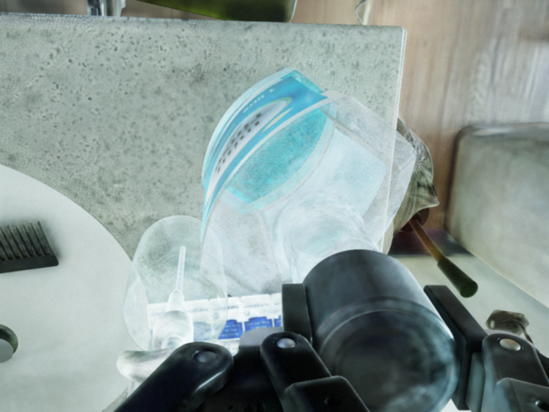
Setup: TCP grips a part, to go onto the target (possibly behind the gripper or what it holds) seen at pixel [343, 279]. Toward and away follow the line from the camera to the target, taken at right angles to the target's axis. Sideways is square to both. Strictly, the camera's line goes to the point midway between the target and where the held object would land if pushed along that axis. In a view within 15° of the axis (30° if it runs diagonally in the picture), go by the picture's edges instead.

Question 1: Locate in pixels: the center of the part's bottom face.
[358, 306]
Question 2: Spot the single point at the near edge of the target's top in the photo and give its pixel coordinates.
[323, 243]
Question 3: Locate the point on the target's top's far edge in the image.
[361, 313]
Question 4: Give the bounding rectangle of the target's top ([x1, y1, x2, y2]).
[298, 238, 387, 319]
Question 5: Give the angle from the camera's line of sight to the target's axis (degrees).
32.1
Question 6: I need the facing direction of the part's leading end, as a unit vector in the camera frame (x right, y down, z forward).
[0.00, -0.21, 0.98]
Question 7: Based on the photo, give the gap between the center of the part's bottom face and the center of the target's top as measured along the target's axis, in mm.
20.0
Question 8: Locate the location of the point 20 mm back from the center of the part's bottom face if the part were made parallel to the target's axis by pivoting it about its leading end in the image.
[377, 341]
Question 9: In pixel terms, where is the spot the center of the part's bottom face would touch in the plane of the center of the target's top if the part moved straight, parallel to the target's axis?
[343, 279]
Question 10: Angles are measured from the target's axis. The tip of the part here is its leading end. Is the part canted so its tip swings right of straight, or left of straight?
Right
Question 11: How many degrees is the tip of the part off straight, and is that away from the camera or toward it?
10.6°, away from the camera
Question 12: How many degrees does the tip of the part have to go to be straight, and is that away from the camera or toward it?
10.6°, toward the camera
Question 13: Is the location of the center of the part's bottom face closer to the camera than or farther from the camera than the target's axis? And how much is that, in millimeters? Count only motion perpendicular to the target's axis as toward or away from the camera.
0.2 mm closer
